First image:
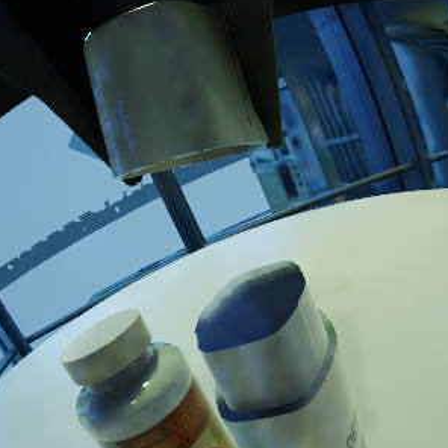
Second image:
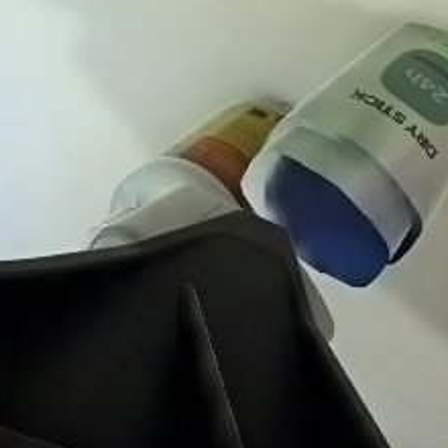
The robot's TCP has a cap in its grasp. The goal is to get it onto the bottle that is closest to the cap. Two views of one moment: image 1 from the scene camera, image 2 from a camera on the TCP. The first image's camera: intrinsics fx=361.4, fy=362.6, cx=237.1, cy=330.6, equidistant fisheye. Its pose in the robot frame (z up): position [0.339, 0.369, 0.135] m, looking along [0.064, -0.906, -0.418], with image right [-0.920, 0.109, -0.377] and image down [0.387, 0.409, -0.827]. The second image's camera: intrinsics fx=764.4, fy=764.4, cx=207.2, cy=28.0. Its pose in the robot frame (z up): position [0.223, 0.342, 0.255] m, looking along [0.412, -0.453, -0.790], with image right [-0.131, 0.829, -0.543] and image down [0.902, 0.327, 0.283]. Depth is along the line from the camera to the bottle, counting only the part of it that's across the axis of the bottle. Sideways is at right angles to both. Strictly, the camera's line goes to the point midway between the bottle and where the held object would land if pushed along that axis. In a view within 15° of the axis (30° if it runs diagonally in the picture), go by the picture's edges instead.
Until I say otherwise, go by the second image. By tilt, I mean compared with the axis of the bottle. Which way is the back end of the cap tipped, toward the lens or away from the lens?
Toward the lens
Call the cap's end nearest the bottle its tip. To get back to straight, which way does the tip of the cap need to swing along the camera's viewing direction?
Toward the camera
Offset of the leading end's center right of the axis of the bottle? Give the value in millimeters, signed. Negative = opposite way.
-3.2
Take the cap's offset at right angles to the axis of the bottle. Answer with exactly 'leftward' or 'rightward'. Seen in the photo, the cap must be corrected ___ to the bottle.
rightward
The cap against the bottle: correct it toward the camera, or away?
away
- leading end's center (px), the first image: [201, 158]
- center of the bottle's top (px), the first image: [251, 297]
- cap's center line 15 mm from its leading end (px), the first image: [184, 92]
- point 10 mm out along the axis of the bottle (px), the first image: [234, 257]
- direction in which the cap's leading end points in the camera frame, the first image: [0.22, 0.88, 0.42]
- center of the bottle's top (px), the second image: [311, 218]
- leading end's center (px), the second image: [235, 279]
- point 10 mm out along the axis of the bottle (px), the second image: [292, 239]
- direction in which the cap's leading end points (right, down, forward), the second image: [0.52, -0.13, 0.85]
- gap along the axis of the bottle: 32.0 mm
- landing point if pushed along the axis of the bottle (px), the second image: [303, 208]
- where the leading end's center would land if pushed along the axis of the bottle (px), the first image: [257, 290]
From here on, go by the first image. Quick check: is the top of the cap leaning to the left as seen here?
No.
